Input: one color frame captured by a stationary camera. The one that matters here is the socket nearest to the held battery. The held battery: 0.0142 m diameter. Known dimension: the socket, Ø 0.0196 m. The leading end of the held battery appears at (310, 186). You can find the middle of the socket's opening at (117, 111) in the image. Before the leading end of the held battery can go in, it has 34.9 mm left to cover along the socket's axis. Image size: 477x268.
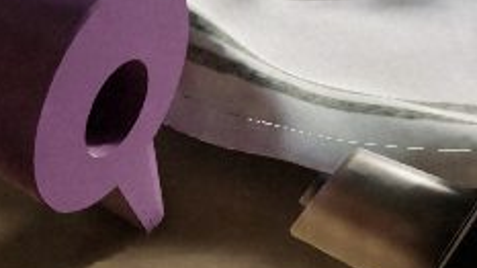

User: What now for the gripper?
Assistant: It's lined up and straight, so push it straight in.
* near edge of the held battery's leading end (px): (309, 185)
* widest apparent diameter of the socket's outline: 107 px
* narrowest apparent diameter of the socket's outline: 47 px
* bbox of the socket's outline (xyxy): [84, 59, 148, 156]
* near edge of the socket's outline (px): (93, 101)
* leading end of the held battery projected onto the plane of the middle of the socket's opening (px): (117, 103)
